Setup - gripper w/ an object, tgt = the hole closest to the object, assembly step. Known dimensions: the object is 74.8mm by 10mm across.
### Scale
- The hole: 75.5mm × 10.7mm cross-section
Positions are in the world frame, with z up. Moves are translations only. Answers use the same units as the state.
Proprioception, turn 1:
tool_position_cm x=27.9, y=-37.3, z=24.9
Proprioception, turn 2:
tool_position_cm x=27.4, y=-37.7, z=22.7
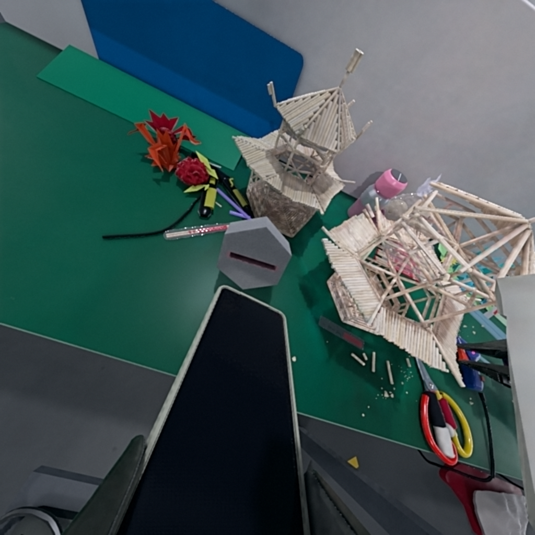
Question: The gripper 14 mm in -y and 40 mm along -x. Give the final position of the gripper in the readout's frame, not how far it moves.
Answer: x=23.4, y=-39.1, z=22.7
